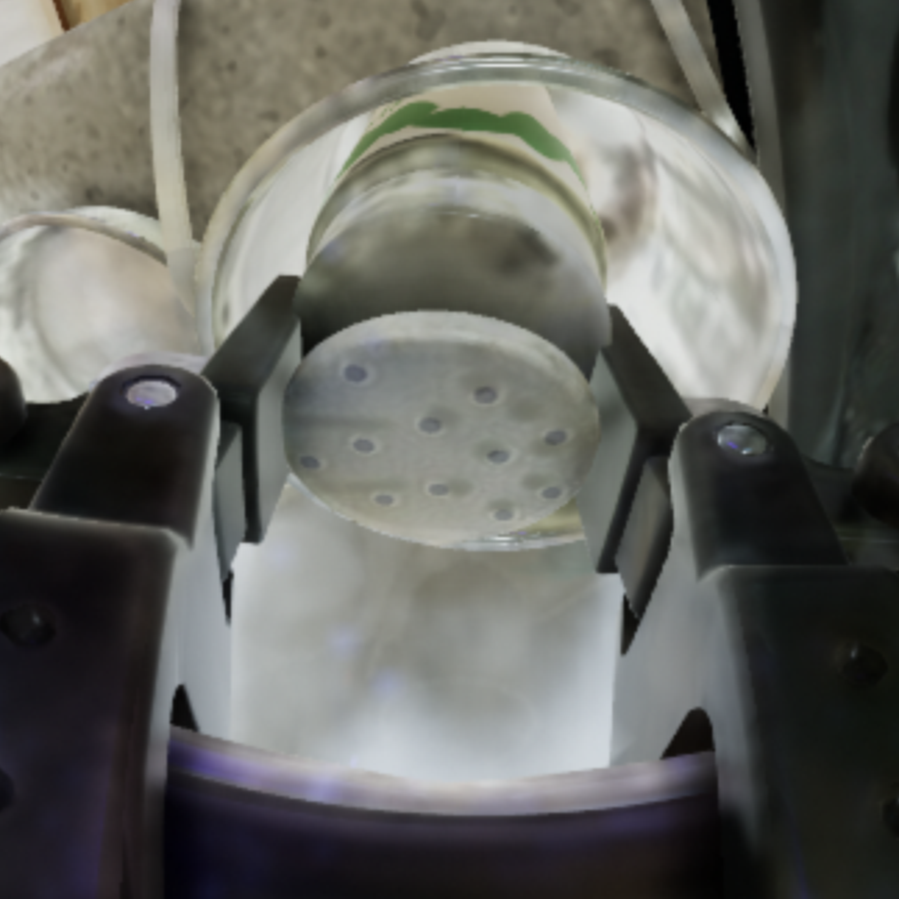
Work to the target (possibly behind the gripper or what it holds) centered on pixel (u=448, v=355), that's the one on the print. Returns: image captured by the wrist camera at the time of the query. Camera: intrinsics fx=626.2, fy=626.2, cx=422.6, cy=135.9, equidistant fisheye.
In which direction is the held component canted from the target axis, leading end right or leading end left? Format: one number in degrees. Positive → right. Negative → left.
-1

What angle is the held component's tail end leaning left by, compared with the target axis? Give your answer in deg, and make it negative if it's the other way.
-1

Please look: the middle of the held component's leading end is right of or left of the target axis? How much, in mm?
Left, 0.2 mm

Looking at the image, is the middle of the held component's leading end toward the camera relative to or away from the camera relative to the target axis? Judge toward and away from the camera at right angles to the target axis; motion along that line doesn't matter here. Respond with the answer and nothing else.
Away

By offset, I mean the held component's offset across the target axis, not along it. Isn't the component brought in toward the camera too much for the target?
No

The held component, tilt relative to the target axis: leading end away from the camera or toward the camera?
Toward

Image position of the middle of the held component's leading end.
(439, 429)

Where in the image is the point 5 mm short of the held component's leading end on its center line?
(437, 459)

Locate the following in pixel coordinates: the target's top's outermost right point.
(610, 365)

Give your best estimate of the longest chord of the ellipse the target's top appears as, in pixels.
325 px

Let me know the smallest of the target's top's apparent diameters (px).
255 px

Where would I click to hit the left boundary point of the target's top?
(287, 335)

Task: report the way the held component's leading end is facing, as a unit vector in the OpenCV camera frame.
[0.07, -0.35, 0.93]

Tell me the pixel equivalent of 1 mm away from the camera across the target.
6.2

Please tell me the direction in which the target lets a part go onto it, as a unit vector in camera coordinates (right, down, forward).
[0.09, -0.30, 0.95]

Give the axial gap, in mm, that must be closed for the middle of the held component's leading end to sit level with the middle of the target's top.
5.3 mm

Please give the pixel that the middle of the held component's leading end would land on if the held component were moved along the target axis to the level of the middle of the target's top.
(442, 402)

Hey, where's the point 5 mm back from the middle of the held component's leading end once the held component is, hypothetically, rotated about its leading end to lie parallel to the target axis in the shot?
(436, 457)
